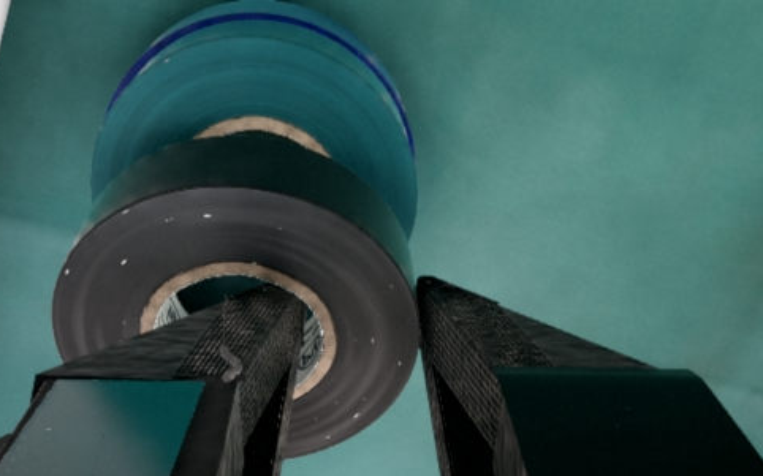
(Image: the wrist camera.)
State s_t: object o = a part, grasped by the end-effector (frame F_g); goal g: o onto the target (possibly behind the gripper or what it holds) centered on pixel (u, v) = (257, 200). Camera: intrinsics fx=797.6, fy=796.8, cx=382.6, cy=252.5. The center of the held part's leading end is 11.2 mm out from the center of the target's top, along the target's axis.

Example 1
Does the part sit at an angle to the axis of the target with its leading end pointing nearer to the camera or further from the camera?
nearer

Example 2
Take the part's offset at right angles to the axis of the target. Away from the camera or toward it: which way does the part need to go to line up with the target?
toward
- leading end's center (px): (248, 283)
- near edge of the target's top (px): (287, 39)
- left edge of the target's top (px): (89, 167)
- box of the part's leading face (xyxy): [79, 134, 412, 400]
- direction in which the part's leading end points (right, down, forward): [-0.04, -0.57, 0.82]
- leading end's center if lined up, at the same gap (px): (252, 221)
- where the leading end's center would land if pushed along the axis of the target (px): (253, 259)
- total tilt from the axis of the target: 8.8°
